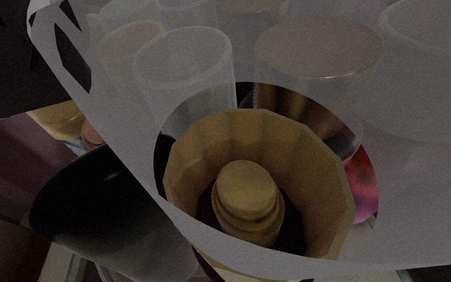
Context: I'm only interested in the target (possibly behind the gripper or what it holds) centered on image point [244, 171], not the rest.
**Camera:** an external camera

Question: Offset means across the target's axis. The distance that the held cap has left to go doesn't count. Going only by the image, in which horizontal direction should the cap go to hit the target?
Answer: Leftward
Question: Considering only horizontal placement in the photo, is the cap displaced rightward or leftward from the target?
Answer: It's displaced rightward.
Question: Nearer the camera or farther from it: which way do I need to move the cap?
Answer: Nearer the camera.
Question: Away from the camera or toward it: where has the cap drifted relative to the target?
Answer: Away from it
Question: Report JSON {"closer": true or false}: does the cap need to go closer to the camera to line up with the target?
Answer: {"closer": true}
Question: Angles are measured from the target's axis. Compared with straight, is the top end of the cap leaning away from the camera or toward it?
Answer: Toward
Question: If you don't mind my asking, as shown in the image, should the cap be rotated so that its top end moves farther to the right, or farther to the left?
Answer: Its top end should move 4.3° farther to the left.
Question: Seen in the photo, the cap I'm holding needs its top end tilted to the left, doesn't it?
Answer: Yes
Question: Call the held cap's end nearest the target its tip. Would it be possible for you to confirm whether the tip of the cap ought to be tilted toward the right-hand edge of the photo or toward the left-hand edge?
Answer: It ought to be tilted toward the right-hand edge.
